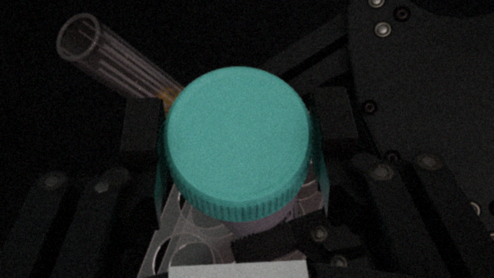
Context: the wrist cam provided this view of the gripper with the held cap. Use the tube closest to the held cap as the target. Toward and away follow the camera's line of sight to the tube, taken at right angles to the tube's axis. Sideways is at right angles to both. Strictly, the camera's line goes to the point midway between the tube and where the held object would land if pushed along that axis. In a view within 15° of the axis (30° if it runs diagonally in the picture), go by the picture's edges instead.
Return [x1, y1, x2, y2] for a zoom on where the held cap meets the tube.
[100, 28, 350, 278]
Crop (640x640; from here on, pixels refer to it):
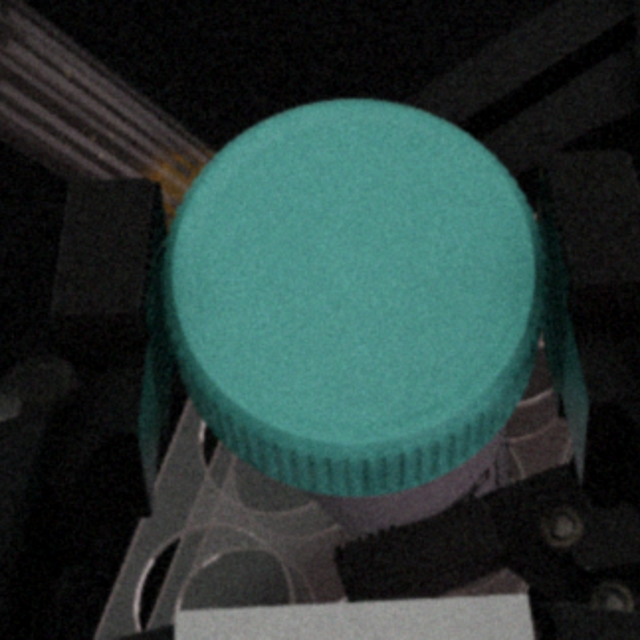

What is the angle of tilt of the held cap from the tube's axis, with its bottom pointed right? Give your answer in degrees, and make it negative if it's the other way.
-5

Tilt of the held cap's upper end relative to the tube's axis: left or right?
right

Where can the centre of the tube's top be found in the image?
[371, 365]

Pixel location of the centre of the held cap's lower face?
[355, 316]

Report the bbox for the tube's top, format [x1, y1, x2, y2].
[240, 241, 504, 497]

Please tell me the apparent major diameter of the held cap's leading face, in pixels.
367

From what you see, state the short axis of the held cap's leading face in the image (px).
346

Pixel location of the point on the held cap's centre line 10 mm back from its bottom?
[354, 281]

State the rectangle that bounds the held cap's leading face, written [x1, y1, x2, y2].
[173, 149, 538, 496]

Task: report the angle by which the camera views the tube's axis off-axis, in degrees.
15

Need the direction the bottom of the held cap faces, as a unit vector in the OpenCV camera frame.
[0.00, 0.32, 0.95]

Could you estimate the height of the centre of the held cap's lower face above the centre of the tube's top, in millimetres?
18.7

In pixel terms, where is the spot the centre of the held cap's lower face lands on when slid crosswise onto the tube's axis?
[352, 317]

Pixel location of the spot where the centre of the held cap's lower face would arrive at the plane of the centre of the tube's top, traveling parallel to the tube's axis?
[374, 364]

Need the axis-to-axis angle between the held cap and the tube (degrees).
5
